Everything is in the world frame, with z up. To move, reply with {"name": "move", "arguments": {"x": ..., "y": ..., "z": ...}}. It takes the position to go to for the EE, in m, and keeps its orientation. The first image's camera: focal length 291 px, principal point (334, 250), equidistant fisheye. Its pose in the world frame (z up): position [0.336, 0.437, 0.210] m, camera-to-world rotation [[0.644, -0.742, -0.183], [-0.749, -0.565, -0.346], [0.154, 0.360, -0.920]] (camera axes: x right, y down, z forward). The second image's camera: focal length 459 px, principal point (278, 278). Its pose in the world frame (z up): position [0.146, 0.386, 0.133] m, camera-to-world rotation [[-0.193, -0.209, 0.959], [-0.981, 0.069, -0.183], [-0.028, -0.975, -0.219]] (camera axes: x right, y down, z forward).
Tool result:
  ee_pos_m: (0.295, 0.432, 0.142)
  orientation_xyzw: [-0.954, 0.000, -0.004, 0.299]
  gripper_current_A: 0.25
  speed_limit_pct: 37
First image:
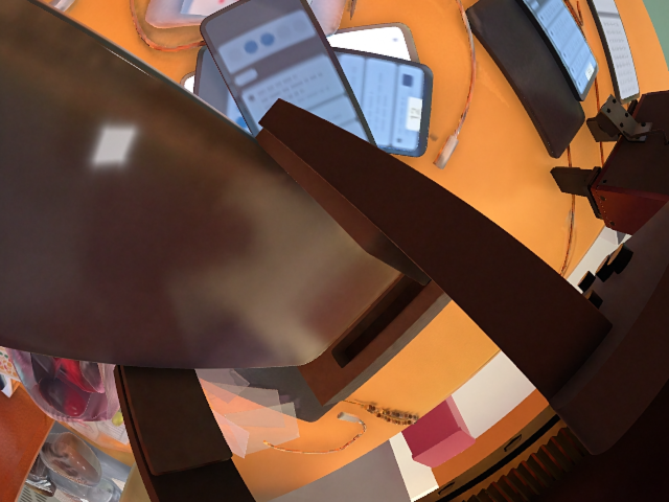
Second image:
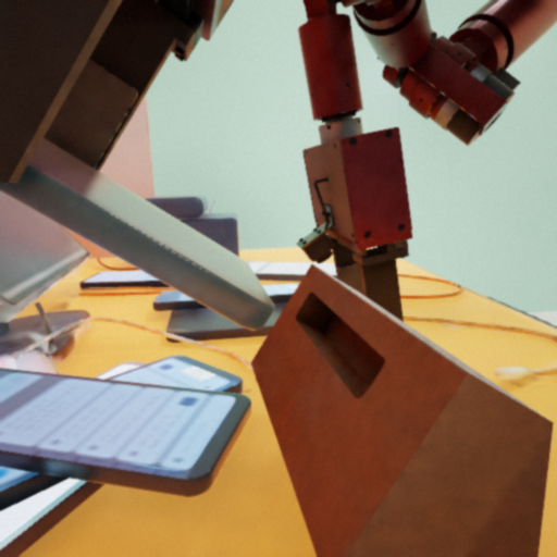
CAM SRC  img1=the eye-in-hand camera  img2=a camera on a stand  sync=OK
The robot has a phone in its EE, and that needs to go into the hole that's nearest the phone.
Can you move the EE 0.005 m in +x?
{"name": "move", "arguments": {"x": 0.300, "y": 0.432, "z": 0.142}}

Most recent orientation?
[-0.954, 0.000, -0.004, 0.299]

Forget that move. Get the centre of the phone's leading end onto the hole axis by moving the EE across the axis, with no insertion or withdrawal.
{"name": "move", "arguments": {"x": 0.295, "y": 0.432, "z": 0.142}}
